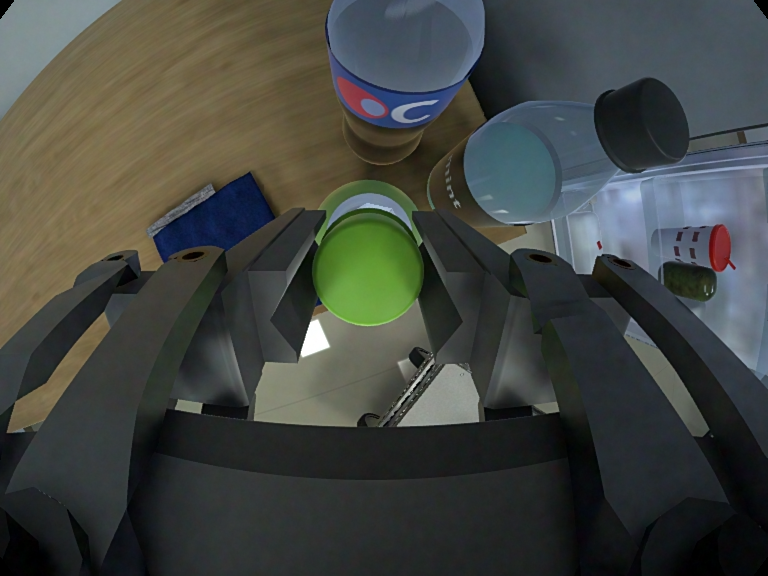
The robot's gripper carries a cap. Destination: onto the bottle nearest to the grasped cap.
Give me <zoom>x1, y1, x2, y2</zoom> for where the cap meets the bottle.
<zoom>270, 170, 440, 340</zoom>
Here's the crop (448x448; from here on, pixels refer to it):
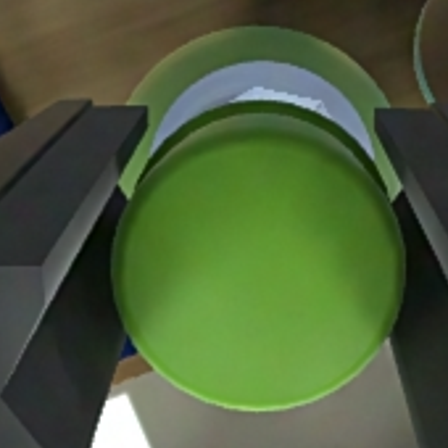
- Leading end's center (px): (260, 231)
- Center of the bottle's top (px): (270, 173)
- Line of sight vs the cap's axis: 11.8°
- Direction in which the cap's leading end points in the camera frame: [-0.03, -0.29, 0.96]
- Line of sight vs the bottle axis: 2.3°
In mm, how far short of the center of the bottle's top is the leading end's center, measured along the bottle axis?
Unclear when looking along the axis: about 20 to 34 mm. A side view would help.
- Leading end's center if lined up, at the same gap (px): (278, 173)
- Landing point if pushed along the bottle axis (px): (255, 221)
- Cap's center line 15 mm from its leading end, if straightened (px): (264, 241)
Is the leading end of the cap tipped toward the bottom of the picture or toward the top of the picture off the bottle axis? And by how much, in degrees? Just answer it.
7.9° up
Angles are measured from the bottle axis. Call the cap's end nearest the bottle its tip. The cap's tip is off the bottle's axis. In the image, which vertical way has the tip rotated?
Up
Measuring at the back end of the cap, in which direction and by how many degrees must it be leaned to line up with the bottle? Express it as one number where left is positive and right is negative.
-2.4°
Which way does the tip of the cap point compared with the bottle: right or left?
Right
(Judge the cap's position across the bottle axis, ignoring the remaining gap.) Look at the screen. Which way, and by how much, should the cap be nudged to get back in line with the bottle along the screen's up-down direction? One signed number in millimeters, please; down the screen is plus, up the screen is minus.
-7 mm
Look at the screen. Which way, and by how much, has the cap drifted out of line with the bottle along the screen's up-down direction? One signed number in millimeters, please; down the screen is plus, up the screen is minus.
+7 mm
